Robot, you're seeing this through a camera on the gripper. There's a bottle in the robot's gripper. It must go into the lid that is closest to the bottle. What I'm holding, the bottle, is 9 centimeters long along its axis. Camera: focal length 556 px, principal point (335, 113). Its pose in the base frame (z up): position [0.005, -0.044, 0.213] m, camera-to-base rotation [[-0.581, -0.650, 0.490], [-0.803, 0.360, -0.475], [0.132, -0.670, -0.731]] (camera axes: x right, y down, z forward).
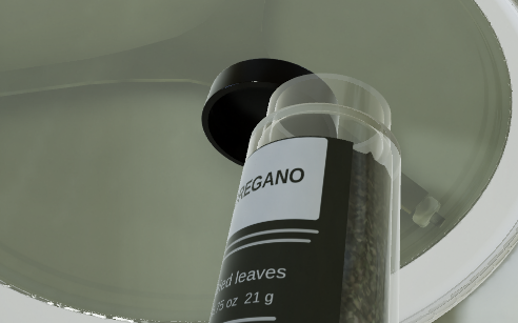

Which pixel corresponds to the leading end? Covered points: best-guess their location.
(329, 115)

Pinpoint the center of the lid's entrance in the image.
(268, 132)

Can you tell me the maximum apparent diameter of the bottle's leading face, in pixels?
122

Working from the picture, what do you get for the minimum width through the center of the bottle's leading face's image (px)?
76

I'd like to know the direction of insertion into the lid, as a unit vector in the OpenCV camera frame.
[0.10, -0.71, 0.70]

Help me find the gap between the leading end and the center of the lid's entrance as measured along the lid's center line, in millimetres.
3

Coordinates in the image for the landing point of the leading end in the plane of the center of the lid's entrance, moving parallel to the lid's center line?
(330, 109)

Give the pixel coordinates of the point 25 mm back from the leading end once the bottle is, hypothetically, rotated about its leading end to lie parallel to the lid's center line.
(320, 180)

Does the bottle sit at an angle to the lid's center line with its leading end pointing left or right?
left

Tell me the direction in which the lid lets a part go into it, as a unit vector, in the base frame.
[0.75, -0.66, -0.02]

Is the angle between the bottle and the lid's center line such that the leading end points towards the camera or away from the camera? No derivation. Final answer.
towards

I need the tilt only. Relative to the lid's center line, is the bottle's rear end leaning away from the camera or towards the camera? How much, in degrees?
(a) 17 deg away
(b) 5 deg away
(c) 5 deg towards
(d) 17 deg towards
b

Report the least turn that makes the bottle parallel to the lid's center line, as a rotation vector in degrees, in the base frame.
[4, 4, -1]

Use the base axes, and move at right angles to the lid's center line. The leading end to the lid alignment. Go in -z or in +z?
-z

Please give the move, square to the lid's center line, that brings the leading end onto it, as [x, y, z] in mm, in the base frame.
[12.0, 14.0, -15.3]

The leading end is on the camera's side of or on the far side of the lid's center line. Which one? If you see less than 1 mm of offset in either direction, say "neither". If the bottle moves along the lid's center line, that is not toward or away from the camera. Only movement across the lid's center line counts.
camera's side

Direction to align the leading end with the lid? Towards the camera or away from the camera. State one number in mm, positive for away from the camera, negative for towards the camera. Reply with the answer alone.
16

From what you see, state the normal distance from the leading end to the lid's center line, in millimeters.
24
